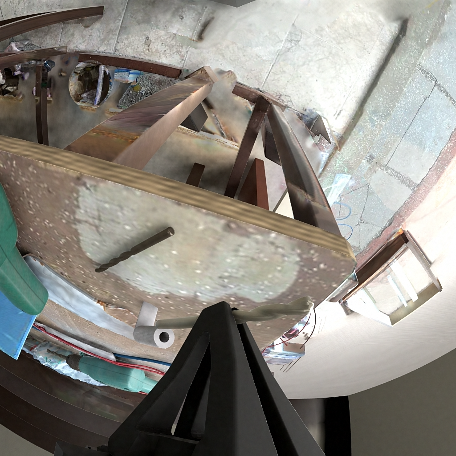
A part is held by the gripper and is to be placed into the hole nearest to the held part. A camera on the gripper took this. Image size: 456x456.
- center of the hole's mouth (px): [164, 337]
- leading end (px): [159, 324]
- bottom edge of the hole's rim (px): [164, 342]
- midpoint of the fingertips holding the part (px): [221, 308]
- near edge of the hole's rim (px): [159, 337]
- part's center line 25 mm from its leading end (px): [182, 323]
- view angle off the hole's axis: 25 degrees
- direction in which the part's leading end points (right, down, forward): [-0.71, 0.35, 0.61]
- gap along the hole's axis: 4.6 mm
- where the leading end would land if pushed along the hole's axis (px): [156, 324]
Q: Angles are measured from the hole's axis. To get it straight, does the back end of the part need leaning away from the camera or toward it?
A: Toward the camera
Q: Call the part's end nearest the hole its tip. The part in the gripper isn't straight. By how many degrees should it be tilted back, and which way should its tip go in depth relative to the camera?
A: 5°, tip away from the camera
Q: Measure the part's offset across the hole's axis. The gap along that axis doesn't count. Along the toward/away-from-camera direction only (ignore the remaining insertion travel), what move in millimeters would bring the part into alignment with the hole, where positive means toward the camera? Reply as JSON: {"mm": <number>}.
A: {"mm": -5.5}
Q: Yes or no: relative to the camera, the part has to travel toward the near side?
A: No
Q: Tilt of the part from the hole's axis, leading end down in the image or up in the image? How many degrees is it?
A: down, 2 degrees
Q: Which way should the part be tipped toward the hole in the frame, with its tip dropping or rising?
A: rising
